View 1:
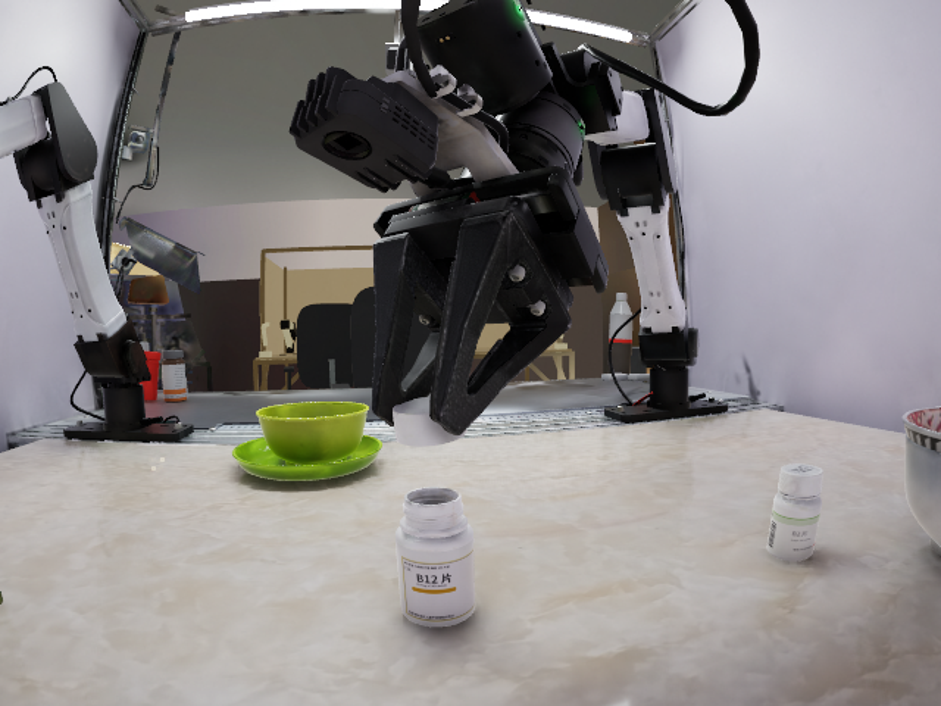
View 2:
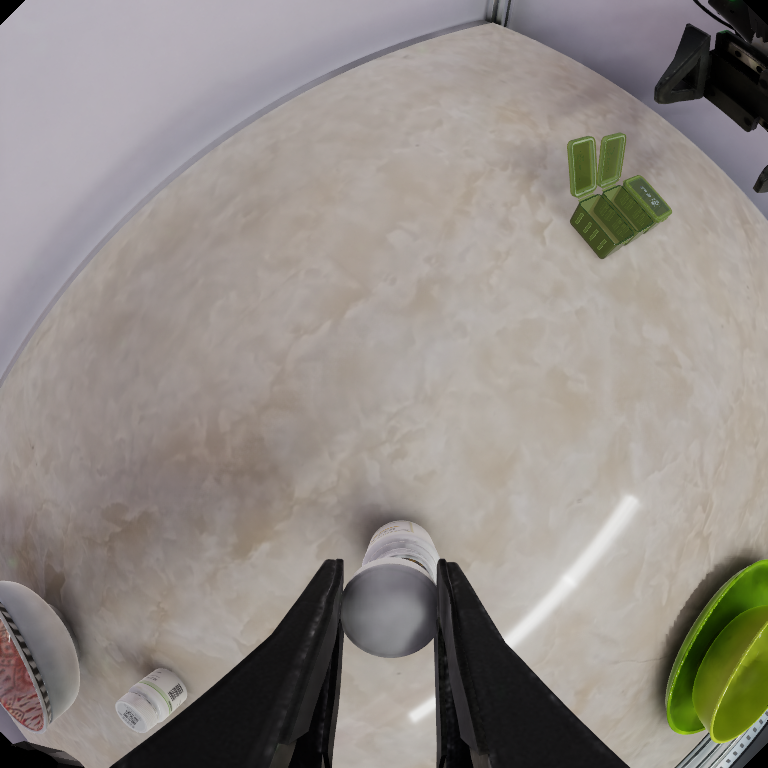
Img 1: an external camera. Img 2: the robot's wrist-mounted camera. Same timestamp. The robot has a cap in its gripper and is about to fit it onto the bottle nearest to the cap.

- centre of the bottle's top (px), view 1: (432, 495)
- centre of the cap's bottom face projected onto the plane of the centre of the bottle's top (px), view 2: (392, 576)
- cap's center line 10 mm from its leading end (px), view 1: (428, 410)
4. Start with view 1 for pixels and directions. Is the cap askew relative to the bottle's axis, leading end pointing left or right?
right
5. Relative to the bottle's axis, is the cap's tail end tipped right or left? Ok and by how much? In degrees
left, 5 degrees
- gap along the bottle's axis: 27.4 mm
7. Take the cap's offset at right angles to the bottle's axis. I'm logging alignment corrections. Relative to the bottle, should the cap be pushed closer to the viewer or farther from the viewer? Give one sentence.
It should be pushed farther from the viewer.
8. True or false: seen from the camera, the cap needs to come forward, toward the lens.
False
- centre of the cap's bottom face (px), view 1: (431, 434)
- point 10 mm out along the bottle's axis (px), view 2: (402, 593)
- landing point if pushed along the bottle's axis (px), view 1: (433, 499)
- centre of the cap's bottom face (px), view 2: (391, 601)
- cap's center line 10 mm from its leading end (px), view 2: (390, 610)
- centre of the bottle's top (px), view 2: (402, 584)
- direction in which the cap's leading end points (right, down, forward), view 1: [0.10, 0.99, 0.13]
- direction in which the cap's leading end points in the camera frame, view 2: [0.03, 0.34, 0.94]
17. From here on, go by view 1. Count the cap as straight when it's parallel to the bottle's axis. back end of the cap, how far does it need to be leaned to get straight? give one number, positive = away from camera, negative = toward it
+5°
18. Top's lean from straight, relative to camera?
5° toward the camera.
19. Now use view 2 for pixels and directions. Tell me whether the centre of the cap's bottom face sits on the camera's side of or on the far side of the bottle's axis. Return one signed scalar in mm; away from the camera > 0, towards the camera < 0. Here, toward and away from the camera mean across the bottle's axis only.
-3.5
